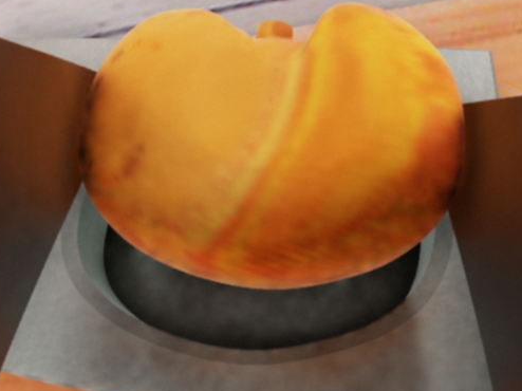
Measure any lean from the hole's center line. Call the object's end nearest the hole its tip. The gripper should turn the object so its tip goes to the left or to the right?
So the tip goes to the right.
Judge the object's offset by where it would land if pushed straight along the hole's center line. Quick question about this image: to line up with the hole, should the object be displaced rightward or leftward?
It should be displaced leftward.
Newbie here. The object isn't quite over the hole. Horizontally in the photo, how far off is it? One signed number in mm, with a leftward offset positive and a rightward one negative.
-5.4 mm
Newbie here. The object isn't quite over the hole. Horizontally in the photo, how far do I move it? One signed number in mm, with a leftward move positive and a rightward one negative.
+5.4 mm
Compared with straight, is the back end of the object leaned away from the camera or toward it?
Toward the camera
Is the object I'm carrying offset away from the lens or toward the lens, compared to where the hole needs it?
It's offset away from the lens.
